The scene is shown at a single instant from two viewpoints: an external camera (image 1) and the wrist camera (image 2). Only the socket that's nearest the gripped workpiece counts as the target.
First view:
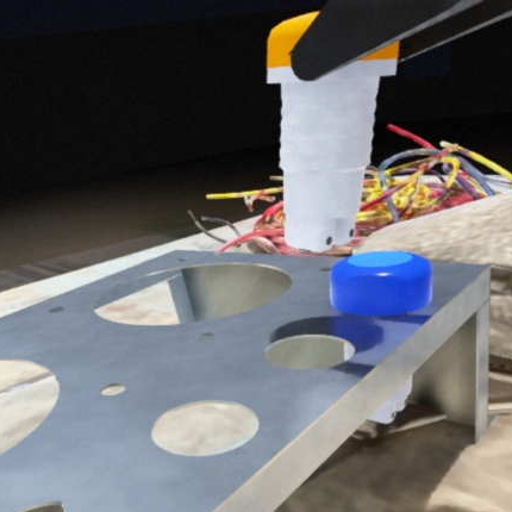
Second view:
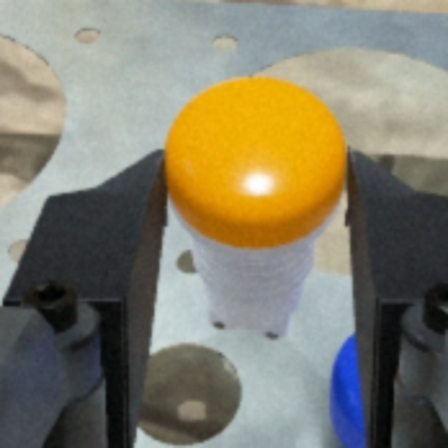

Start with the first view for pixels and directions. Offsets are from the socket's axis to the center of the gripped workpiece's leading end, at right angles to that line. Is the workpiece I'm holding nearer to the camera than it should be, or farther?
It's farther than it should be.

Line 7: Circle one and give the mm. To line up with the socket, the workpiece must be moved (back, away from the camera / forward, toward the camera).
Forward, toward the camera, 12.4 mm

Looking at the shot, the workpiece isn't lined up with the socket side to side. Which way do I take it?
Left

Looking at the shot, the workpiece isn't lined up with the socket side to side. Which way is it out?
Right

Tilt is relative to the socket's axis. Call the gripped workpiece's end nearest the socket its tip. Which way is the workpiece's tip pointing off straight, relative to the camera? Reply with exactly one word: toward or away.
away

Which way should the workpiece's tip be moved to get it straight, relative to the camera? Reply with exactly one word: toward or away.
toward

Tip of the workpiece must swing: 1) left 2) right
2

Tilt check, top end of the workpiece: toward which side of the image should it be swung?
Left
